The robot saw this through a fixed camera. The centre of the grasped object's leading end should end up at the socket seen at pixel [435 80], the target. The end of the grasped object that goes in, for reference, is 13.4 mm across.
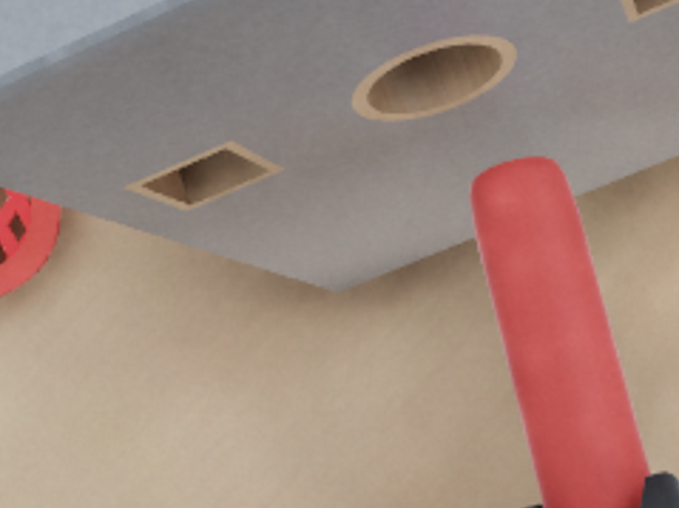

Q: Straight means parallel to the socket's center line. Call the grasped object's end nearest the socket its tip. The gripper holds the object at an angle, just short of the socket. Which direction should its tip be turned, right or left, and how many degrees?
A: Left, 5 degrees

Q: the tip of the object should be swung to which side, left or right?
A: left

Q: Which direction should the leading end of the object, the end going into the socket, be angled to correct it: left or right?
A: left

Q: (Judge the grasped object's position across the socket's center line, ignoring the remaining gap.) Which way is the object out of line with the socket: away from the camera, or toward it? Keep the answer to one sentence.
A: It is out of line away from the camera.

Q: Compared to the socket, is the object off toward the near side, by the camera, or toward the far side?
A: Toward the far side, 10.1 mm.

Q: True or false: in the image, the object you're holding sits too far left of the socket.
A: False

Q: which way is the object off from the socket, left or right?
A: right

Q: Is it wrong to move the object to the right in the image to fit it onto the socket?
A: Yes
